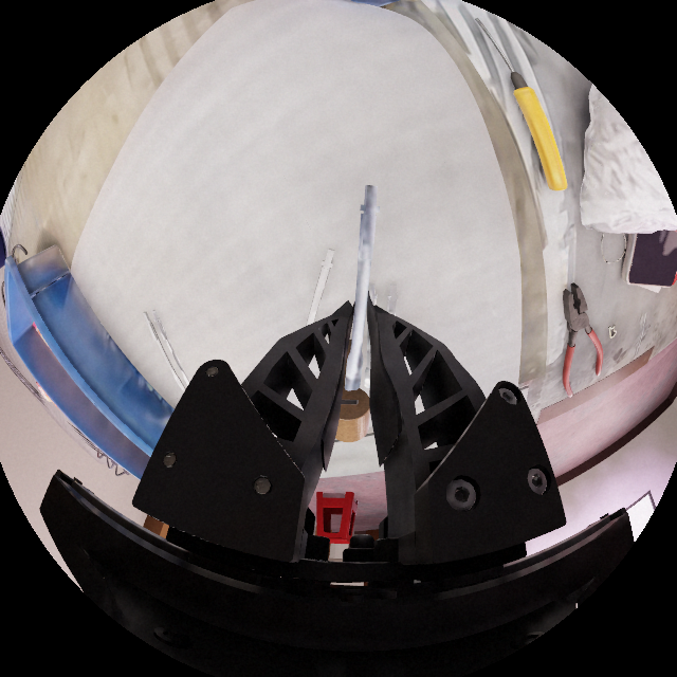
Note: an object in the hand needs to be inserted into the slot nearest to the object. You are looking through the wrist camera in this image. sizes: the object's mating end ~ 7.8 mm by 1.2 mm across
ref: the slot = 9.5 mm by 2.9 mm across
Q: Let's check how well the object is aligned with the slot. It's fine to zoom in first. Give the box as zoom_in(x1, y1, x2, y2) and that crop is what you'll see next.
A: zoom_in(280, 320, 390, 430)
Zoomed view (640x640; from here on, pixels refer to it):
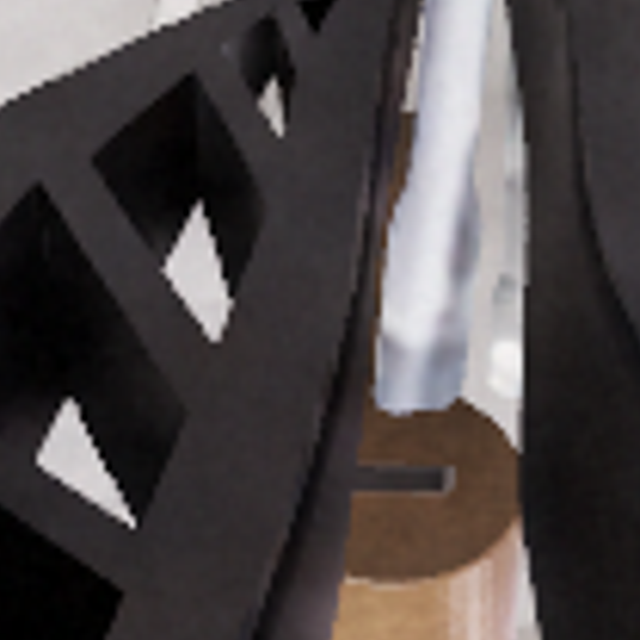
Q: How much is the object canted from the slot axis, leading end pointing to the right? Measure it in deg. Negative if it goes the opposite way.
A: -6
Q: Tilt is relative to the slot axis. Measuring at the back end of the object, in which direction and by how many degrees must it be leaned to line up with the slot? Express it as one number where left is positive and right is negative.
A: +6°
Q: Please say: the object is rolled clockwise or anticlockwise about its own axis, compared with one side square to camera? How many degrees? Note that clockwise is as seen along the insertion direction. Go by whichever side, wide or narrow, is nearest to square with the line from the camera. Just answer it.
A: 18° anticlockwise
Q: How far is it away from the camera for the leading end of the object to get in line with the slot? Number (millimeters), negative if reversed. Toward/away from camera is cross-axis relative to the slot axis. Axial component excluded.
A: 3
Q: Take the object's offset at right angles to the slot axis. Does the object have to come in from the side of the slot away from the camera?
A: No
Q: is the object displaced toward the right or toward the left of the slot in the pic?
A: toward the right
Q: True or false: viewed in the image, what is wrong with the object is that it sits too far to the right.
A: True
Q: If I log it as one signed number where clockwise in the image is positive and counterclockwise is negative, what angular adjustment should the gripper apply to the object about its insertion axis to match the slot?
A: 15°
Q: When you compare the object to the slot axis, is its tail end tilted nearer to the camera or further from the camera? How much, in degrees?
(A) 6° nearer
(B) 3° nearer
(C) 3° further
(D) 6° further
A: D
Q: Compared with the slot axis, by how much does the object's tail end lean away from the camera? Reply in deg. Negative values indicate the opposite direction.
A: 6
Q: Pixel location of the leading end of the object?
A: [417, 408]
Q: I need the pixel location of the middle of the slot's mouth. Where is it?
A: [395, 478]
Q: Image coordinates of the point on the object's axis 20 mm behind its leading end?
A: [438, 216]
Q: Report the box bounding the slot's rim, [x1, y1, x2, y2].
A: [344, 466, 445, 491]
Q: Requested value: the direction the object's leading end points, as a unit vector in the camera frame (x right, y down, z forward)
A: [-0.05, 0.87, 0.49]
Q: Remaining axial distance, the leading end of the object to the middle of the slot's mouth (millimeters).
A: 13 mm
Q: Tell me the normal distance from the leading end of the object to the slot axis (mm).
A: 4
